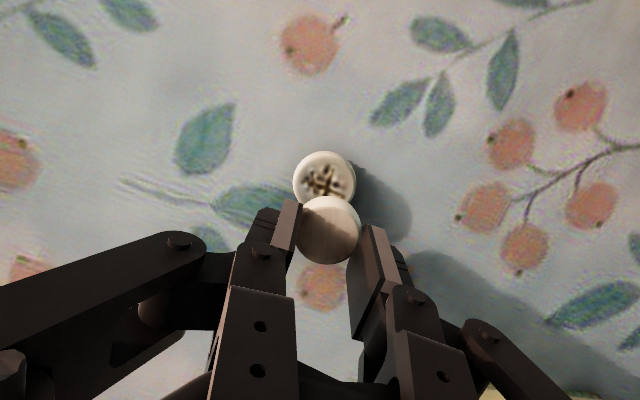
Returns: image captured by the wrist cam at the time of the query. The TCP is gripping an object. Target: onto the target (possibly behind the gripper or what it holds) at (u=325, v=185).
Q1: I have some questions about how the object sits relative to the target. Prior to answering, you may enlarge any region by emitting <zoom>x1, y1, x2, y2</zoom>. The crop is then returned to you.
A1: <zoom>240, 100, 440, 300</zoom>
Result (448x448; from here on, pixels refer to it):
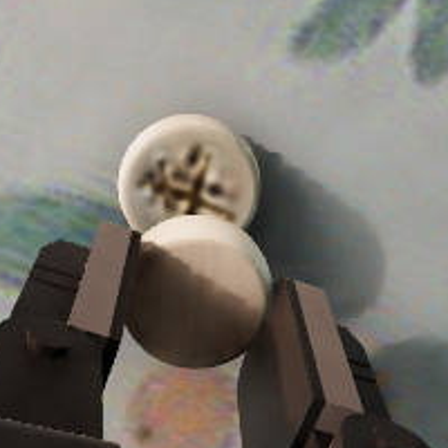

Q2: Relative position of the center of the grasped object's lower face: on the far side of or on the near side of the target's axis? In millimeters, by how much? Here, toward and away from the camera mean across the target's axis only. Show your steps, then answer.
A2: Leading end at (195, 278), target at (190, 192)
Gap along the axis ≈ 5.3 mm
Pushed straight on, it lands at (193, 268)
Its miss has a component of 75.6 px to the far side
Scale that way ≈ 5.59 px/mm
Offset = 75.6 / 5.59 = 13.5 mm
Answer: far side, 13.5 mm

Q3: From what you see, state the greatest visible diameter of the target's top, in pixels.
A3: 140 px

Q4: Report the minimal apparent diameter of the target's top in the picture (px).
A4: 135 px

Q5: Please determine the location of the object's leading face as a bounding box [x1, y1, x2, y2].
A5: [124, 212, 267, 341]

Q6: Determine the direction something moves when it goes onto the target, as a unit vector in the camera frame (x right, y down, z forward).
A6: [-0.04, -0.26, 0.96]

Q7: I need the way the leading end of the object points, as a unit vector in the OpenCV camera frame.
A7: [0.01, -0.37, 0.93]

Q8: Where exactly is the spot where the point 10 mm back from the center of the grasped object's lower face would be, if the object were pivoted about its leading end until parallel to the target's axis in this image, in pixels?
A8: (199, 299)

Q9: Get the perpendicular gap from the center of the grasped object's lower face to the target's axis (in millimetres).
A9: 13.7 mm
